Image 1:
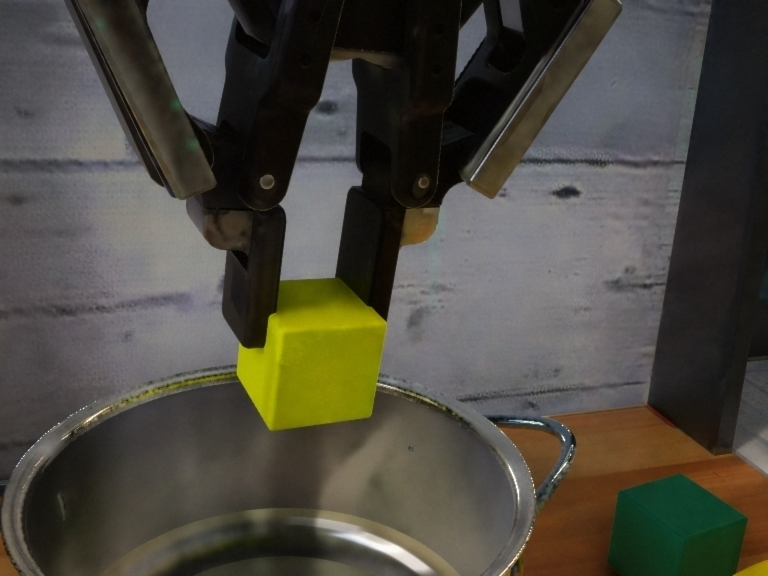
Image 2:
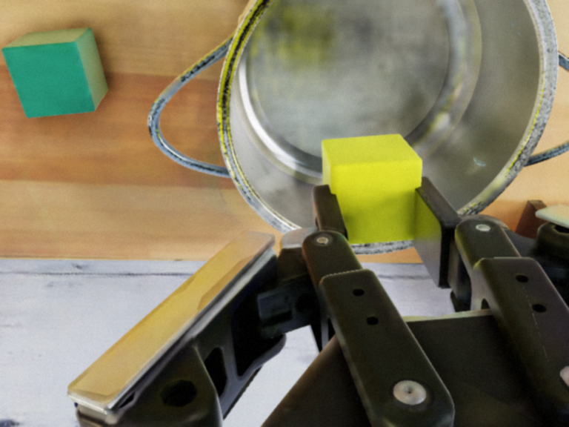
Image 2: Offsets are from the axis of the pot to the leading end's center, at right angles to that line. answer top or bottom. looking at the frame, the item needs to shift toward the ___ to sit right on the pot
top

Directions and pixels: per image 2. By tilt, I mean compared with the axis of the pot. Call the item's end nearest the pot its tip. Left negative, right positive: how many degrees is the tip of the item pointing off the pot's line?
4°

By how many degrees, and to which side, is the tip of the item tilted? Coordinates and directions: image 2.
4° to the right

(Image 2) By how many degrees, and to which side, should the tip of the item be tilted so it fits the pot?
4° to the left

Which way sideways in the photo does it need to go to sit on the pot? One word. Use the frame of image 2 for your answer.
right

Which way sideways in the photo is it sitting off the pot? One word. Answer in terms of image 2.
left

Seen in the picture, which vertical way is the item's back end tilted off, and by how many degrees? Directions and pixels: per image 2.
Up, 7°

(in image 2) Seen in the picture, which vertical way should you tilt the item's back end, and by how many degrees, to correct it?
Down, 7°
